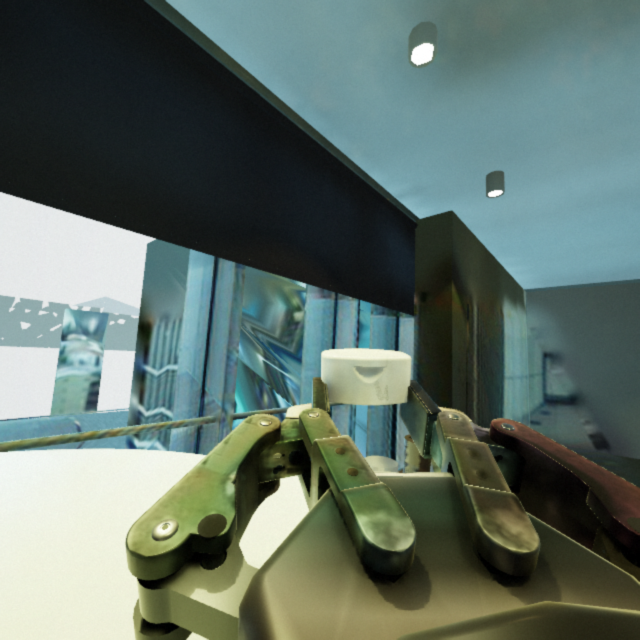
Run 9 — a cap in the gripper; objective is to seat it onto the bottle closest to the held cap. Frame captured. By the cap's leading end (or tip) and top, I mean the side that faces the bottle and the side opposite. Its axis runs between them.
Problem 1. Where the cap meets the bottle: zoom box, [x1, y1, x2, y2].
[280, 330, 440, 490]
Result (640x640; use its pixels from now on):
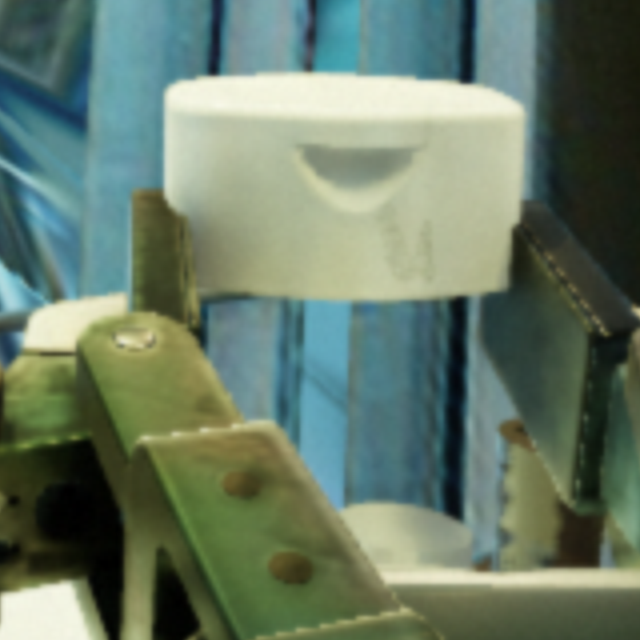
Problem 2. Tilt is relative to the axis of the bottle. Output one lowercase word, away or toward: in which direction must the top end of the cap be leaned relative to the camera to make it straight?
away
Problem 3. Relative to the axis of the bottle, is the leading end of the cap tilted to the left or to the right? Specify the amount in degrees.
1° left
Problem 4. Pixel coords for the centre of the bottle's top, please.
[401, 525]
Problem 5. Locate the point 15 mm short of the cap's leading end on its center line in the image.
[339, 153]
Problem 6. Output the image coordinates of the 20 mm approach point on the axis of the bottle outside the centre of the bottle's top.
[403, 365]
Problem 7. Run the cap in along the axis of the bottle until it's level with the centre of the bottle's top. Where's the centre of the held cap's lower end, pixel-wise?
[330, 518]
